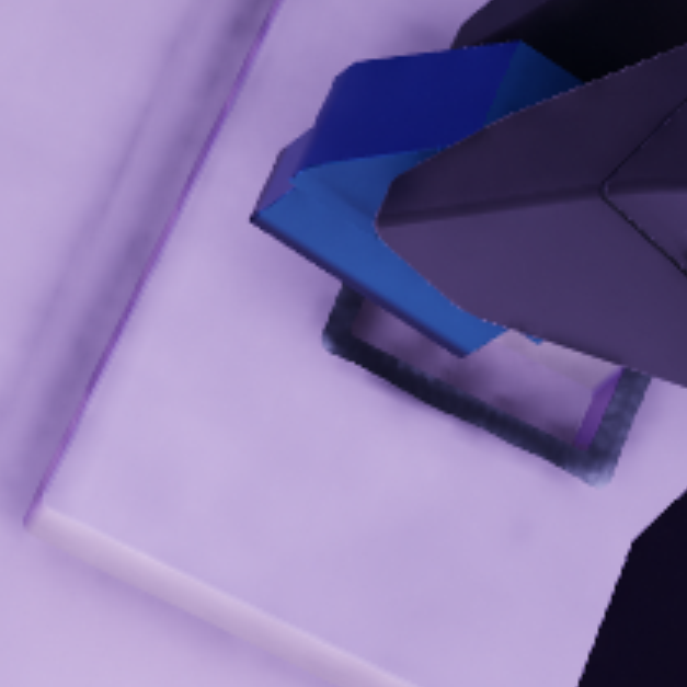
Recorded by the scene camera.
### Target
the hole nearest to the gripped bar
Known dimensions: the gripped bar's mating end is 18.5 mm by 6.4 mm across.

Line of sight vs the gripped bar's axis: 35.1°

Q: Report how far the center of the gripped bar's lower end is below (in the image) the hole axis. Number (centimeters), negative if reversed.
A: -0.44
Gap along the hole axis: 0.76 cm
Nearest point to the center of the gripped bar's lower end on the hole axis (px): [513, 323]
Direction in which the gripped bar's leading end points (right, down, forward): [-0.49, 0.33, 0.81]
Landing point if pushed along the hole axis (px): [349, 281]
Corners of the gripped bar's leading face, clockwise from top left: [280, 149], [492, 288], [461, 360], [247, 221]
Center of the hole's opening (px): [488, 348]
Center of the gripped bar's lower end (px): [371, 255]

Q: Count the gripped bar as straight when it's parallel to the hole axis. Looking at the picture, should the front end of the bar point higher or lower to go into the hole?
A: higher

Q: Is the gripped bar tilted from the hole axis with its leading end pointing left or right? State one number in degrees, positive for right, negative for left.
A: -16.5

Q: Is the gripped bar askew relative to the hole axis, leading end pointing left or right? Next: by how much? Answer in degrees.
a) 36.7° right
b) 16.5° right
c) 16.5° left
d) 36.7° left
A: c
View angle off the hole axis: 19.0°
